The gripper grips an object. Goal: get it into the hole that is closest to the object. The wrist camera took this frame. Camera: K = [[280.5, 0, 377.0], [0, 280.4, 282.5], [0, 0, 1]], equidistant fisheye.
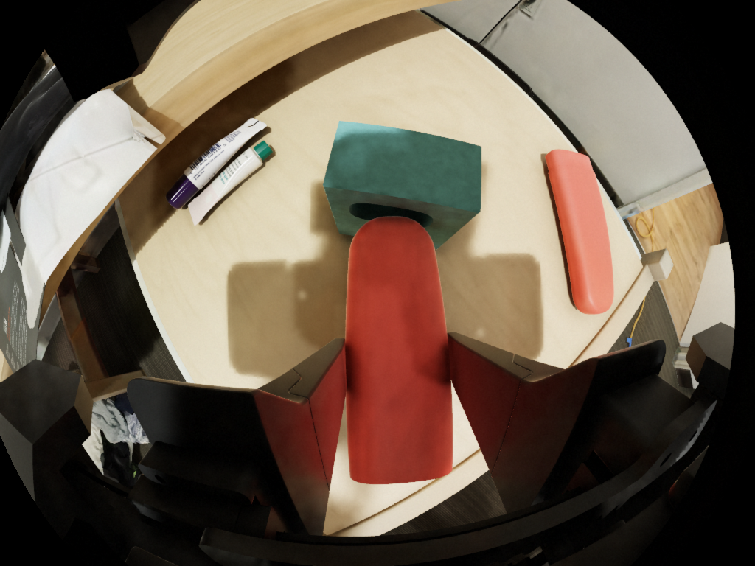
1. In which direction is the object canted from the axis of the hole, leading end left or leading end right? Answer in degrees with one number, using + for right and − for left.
-10.9
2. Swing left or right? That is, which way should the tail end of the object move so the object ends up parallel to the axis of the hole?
Left
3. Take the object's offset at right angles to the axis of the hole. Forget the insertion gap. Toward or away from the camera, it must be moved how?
Away from the camera
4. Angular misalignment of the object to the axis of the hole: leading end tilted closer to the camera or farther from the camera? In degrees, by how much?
3.9° farther
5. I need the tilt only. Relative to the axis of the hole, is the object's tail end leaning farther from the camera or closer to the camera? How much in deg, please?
3.9° closer
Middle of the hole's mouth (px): (390,215)
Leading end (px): (390,219)
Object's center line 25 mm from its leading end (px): (393,278)
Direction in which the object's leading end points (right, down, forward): [-0.04, -0.98, 0.17]
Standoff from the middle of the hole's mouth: 2.6 mm
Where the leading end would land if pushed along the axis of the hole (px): (390,214)
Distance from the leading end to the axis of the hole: 2.2 mm
